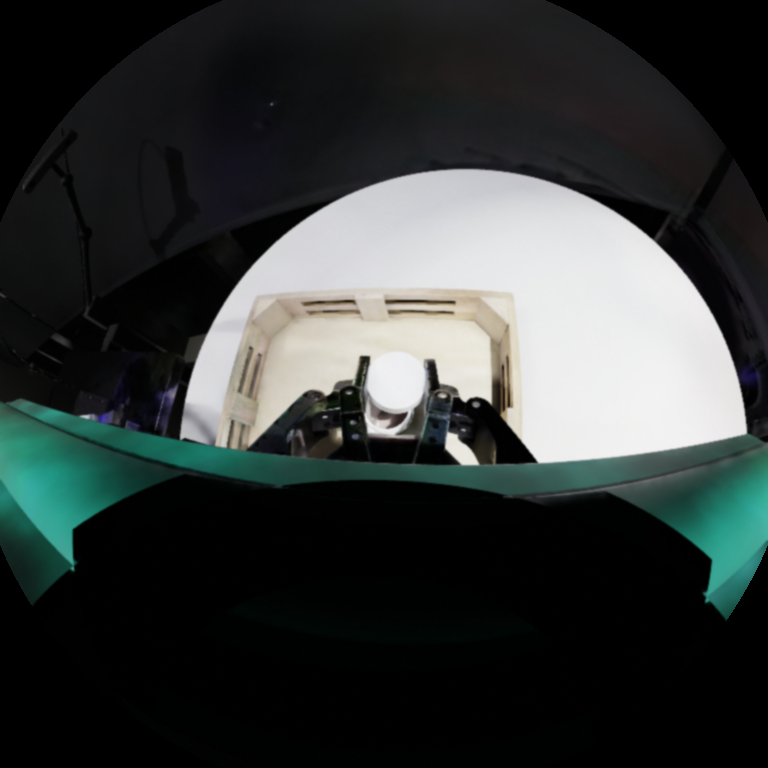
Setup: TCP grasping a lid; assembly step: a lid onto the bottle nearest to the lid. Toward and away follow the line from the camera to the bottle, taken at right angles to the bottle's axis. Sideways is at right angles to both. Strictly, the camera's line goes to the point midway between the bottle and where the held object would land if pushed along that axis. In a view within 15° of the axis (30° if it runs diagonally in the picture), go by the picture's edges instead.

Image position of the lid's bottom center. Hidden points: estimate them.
(396, 384)
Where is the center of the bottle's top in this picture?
(386, 406)
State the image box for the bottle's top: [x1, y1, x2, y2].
[362, 383, 411, 431]
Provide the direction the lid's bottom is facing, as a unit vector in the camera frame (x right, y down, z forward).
[0.02, 0.32, 0.95]
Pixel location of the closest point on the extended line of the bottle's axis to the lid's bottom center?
(384, 403)
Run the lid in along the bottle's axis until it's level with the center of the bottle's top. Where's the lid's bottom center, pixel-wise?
(397, 389)
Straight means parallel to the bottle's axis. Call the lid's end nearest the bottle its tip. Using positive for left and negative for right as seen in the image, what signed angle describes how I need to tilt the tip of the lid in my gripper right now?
-7°
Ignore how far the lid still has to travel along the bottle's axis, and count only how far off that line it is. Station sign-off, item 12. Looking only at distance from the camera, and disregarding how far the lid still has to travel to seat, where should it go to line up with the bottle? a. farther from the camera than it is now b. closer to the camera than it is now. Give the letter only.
b
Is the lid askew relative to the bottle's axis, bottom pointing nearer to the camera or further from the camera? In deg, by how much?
further, 3 degrees
